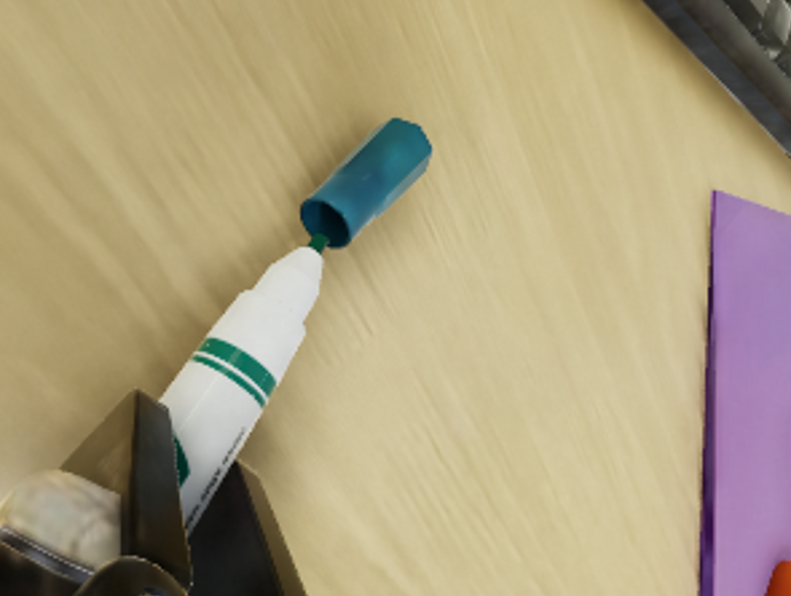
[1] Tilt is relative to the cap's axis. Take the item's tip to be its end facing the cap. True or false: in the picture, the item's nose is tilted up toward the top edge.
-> True

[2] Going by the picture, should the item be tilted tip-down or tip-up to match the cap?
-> tip-down

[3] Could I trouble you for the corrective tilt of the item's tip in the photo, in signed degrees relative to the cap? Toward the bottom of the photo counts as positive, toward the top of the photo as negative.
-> +10°

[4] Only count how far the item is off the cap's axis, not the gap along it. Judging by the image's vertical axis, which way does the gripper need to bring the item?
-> Up

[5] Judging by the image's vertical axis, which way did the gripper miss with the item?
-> Down

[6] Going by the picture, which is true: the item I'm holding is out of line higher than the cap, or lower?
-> lower

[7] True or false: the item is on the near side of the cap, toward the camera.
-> True

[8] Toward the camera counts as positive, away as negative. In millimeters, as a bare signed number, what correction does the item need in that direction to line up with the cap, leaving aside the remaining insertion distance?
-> -2.2
